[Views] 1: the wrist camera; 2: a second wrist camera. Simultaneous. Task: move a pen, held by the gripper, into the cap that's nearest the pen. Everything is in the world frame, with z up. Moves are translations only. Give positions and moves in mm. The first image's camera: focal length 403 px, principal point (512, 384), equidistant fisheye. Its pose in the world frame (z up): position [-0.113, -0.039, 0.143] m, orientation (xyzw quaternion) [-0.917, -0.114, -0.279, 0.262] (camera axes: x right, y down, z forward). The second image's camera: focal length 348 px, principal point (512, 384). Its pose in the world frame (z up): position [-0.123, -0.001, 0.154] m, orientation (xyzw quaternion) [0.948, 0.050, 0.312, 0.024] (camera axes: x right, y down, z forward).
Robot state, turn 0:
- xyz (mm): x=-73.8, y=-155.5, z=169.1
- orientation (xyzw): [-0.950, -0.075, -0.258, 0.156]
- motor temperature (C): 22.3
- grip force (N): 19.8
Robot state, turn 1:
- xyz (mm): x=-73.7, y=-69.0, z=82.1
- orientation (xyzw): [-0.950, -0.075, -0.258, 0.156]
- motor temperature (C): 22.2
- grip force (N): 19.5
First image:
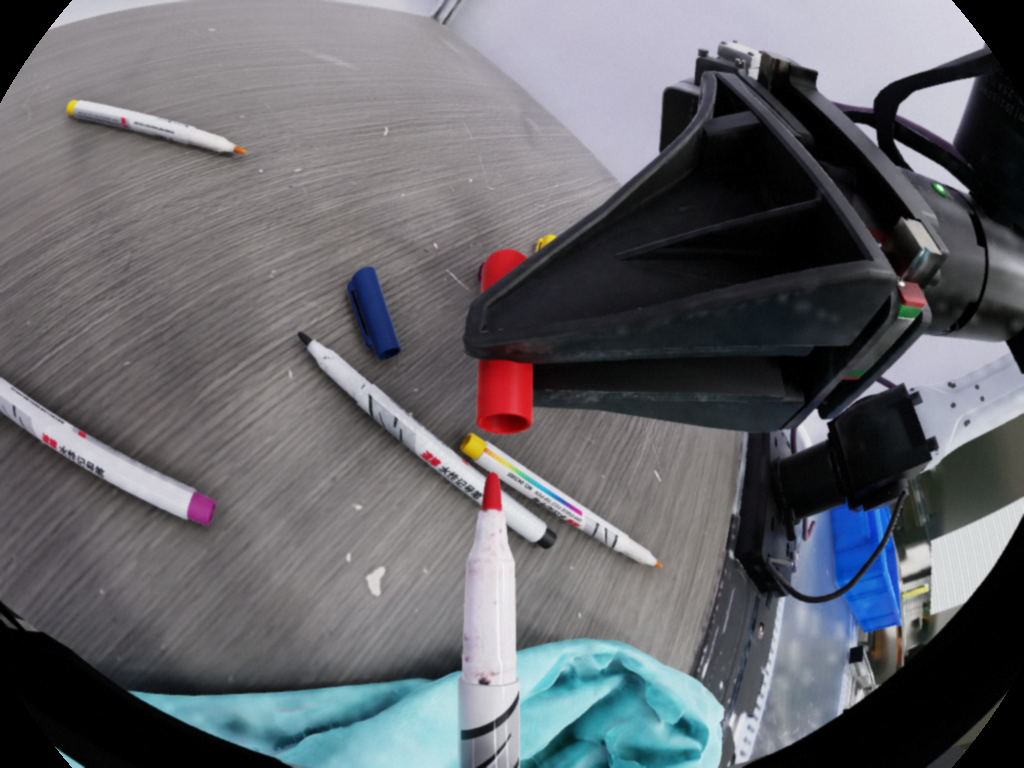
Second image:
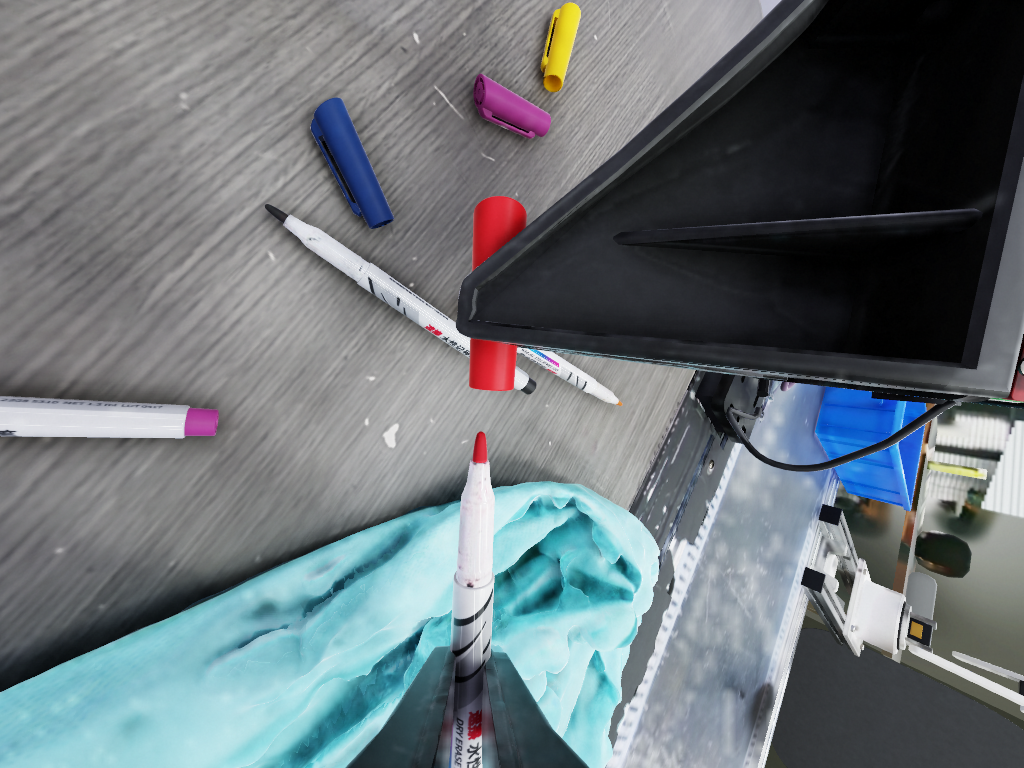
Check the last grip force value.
19.5 N

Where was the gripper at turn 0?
x=-73.8, y=-155.5, z=169.1
